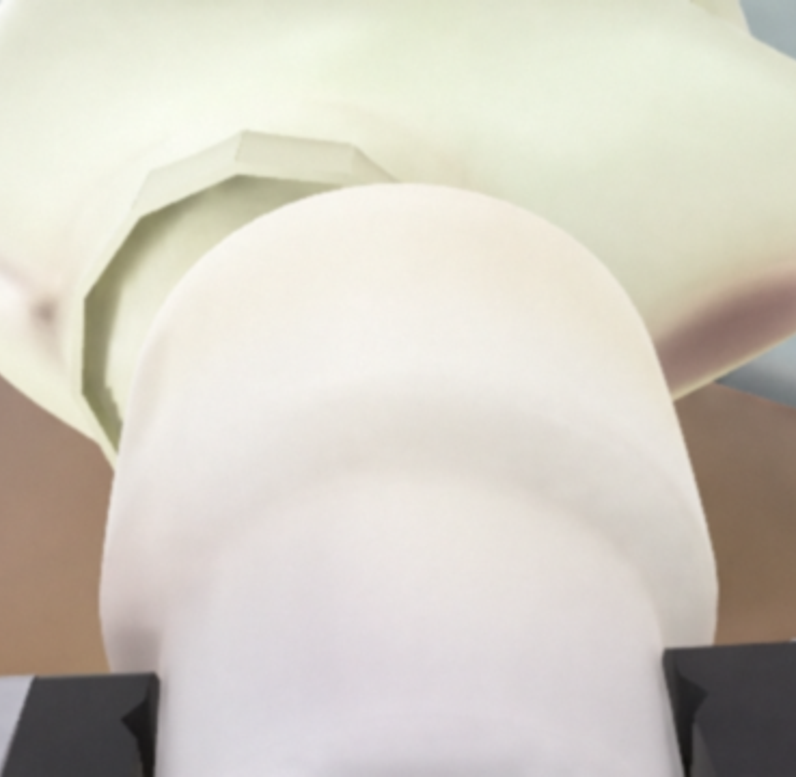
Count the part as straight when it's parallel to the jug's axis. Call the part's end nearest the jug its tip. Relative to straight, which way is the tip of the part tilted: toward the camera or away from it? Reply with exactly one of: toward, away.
toward

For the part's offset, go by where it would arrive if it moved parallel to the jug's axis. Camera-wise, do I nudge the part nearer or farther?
farther

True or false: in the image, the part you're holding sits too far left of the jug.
False

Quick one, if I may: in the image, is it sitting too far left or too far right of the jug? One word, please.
right

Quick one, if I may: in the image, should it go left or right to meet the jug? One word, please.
left
